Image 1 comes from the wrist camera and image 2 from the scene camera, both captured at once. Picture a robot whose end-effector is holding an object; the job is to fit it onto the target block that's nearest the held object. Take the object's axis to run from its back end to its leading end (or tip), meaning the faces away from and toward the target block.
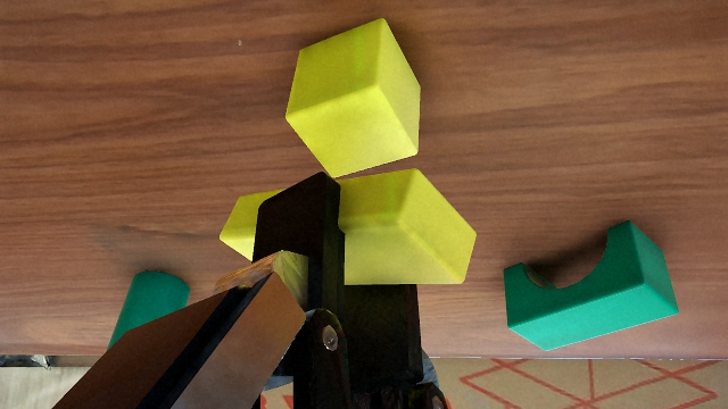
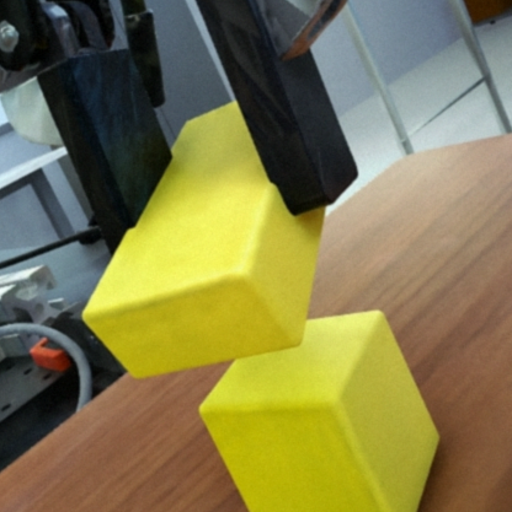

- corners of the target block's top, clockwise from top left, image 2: x=259, y=323, x=386, y=304, x=332, y=402, x=191, y=409
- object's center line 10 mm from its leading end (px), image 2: x=224, y=195
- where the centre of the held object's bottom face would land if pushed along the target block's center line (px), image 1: x=359, y=144
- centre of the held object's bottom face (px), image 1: x=351, y=212
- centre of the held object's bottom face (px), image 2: x=251, y=238
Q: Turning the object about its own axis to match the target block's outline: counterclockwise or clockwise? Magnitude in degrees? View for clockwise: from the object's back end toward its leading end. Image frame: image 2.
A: clockwise, 9 degrees
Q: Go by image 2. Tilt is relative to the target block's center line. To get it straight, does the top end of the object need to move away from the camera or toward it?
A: Away
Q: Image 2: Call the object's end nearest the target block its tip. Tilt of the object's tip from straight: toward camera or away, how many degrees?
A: Away, 13°
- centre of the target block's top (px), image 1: x=352, y=137
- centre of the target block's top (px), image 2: x=290, y=356
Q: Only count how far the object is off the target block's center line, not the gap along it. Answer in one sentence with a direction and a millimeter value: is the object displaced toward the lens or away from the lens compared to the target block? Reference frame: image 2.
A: It is displaced 1.6 mm toward the lens.
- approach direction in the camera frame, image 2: [0.44, 0.89, 0.16]
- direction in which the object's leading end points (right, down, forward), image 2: [0.52, 0.77, 0.37]
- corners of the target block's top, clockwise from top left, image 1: x=281, y=117, x=378, y=86, x=420, y=157, x=331, y=180
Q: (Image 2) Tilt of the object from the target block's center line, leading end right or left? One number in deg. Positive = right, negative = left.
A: +6
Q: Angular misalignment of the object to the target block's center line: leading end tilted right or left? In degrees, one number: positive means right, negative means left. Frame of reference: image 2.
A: +6
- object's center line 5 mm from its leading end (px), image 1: x=345, y=228
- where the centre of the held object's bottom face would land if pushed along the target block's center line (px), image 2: x=306, y=353
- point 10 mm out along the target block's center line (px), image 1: x=349, y=164
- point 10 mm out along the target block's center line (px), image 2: x=268, y=310
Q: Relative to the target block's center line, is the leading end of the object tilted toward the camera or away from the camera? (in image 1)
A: toward
